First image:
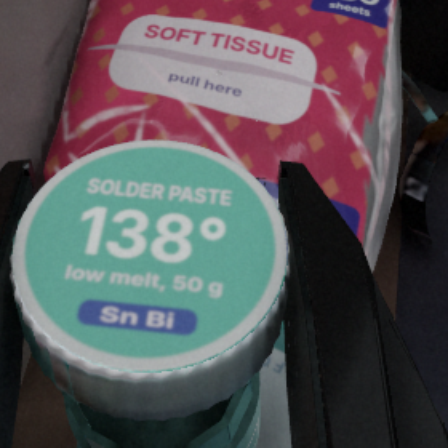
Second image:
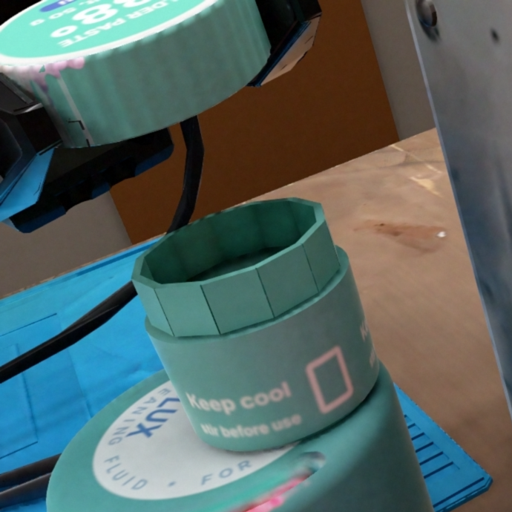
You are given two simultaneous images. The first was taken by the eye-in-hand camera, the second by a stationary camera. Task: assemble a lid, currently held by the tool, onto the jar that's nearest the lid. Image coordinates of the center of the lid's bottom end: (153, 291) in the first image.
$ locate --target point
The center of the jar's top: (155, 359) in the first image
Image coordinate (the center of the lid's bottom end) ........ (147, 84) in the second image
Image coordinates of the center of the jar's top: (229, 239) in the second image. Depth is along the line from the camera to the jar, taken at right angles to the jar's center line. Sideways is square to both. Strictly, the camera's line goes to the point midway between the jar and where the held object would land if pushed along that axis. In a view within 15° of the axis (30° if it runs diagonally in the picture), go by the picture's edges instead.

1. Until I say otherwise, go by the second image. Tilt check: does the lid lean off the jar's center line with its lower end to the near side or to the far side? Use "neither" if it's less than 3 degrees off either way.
far side
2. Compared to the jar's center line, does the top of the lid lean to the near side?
yes
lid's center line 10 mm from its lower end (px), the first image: (151, 251)
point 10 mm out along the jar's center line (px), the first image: (147, 336)
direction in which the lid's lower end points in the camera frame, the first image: [0.01, 0.75, 0.66]
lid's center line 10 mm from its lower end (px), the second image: (119, 20)
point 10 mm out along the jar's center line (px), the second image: (207, 182)
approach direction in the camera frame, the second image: [0.23, 0.87, 0.45]
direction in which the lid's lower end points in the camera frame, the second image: [0.20, 0.79, 0.58]
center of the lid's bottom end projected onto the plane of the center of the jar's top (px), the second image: (211, 247)
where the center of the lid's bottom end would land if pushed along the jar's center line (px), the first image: (173, 361)
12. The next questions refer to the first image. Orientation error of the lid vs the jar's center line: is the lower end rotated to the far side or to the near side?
near side
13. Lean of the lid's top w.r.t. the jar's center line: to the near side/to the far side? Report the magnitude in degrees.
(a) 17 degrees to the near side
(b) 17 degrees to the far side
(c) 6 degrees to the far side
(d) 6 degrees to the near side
c
